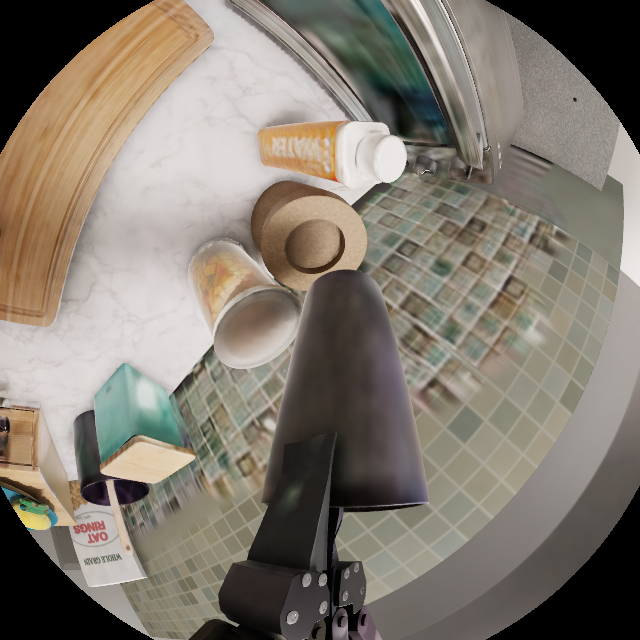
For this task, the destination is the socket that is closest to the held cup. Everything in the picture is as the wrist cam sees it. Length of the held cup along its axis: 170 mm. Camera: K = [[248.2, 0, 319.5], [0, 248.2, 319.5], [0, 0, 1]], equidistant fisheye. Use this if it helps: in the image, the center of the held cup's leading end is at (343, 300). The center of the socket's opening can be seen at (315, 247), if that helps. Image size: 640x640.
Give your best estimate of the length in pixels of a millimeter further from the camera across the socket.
0.7

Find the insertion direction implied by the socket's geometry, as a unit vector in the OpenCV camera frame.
[-0.14, -0.68, 0.72]

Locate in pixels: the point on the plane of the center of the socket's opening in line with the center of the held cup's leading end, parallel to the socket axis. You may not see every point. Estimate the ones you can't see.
(325, 250)

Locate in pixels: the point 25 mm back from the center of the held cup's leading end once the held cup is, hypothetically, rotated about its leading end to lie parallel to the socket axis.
(349, 319)

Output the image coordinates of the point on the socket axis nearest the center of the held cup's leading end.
(329, 298)

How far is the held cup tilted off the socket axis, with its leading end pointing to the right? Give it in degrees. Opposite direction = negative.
11

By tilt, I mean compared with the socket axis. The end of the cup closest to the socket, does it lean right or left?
It leans right.

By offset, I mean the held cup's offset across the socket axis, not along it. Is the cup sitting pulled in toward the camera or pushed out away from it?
Pushed out away from the camera, 7 mm.

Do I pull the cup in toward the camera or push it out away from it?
Pull it in toward the camera, 7 mm.

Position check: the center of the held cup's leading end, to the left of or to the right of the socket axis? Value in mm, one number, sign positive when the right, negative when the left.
11

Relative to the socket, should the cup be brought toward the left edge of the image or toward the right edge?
It should be brought toward the left edge.
